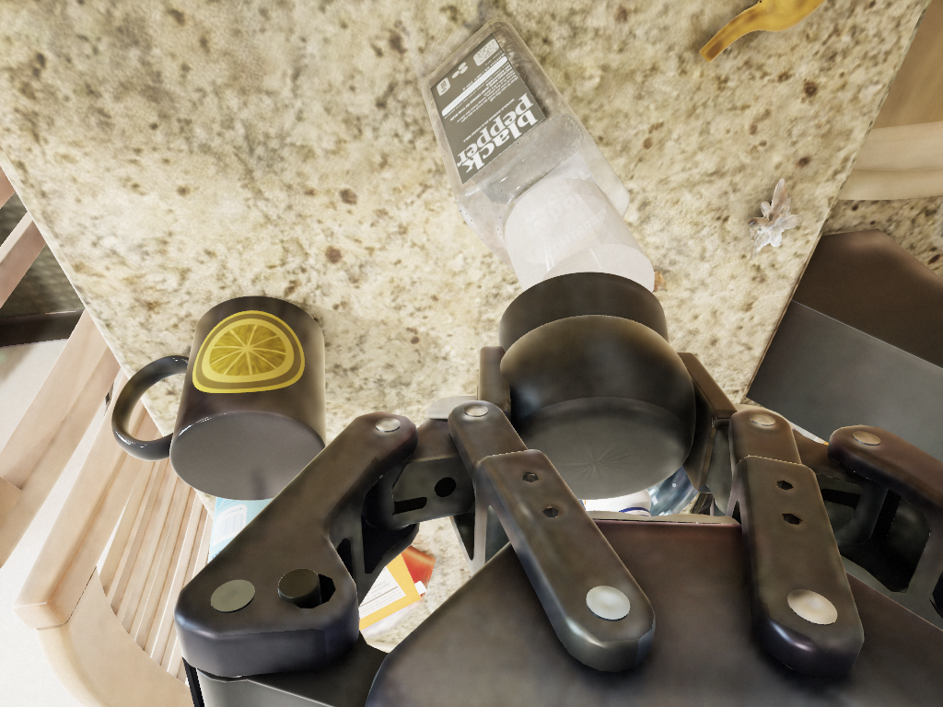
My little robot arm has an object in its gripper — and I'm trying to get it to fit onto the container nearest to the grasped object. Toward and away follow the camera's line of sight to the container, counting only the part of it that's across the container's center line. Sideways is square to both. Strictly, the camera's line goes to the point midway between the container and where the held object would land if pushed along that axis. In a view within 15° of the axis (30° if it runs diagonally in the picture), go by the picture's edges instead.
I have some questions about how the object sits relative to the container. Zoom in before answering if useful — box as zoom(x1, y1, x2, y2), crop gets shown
zoom(380, 40, 790, 450)
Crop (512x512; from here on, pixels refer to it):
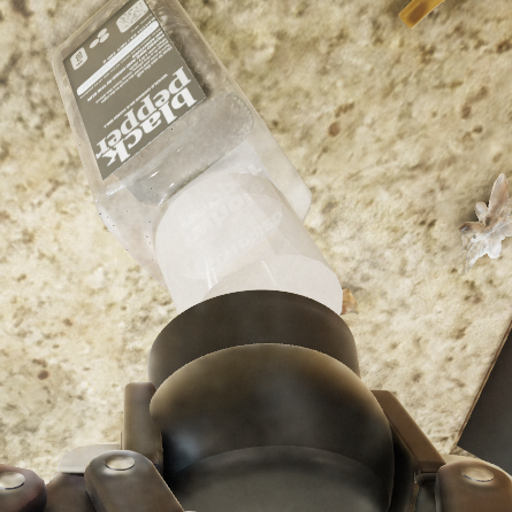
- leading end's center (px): (249, 364)
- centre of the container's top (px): (266, 321)
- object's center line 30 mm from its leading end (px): (261, 472)
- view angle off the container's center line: 45°
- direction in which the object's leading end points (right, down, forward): [0.03, -0.76, 0.65]
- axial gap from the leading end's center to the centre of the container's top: 23.7 mm
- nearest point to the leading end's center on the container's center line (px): (297, 382)
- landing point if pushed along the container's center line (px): (221, 302)
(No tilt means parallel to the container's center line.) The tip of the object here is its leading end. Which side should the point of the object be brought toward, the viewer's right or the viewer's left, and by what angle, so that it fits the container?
The viewer's left, 13°
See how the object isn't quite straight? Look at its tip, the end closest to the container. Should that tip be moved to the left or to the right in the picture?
Left
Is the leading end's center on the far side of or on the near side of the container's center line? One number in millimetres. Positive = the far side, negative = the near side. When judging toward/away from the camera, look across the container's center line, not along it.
-13.0
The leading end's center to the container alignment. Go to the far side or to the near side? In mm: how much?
far side, 13.0 mm
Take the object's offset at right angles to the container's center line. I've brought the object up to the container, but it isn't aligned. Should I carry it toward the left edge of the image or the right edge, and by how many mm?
The right edge, 8.2 mm
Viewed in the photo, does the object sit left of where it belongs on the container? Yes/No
Yes
